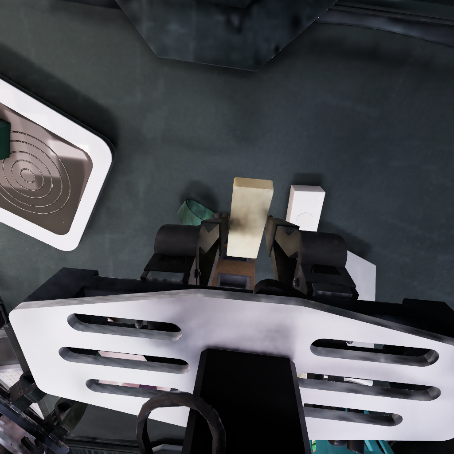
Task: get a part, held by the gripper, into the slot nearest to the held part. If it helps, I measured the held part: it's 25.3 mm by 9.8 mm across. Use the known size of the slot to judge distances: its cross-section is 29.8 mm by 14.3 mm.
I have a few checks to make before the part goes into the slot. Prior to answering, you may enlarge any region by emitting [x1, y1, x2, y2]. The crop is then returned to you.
[130, 130, 340, 340]
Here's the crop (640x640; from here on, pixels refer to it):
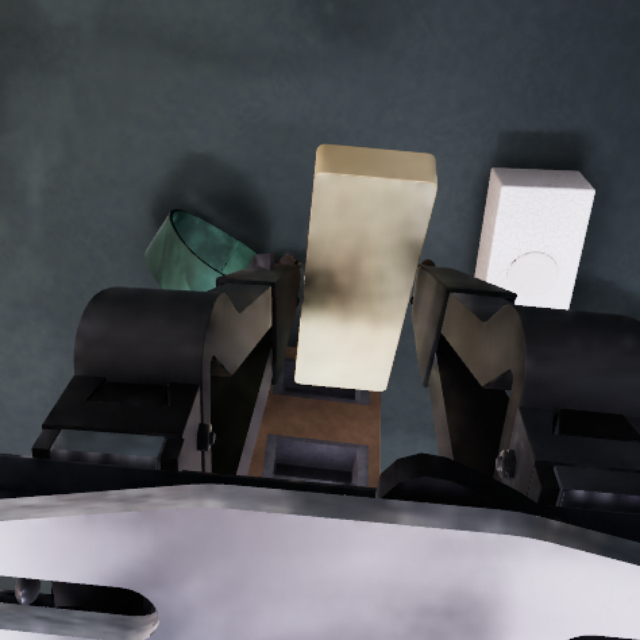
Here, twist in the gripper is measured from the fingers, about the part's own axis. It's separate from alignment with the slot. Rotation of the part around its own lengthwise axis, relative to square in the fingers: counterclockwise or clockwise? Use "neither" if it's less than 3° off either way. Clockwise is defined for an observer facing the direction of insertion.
neither
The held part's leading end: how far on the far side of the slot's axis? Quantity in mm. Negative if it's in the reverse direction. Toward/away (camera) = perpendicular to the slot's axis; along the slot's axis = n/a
-10.0
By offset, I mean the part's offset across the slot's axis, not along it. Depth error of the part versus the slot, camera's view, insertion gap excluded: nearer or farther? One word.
nearer
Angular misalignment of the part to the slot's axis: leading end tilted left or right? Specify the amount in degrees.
right, 1°
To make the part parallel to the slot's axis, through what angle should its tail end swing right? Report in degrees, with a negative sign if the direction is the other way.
1
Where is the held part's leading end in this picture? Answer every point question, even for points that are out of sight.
(340, 373)
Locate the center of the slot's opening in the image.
(316, 461)
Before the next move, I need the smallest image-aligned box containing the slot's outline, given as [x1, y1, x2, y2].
[273, 439, 358, 484]
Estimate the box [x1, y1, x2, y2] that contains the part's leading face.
[294, 355, 385, 392]
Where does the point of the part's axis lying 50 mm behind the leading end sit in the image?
(362, 248)
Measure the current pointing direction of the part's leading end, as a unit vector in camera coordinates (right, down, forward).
[-0.06, 0.66, 0.75]
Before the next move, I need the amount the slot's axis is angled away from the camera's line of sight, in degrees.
30°
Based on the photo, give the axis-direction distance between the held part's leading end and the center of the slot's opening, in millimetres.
68.2 mm
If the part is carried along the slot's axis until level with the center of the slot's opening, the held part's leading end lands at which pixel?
(315, 487)
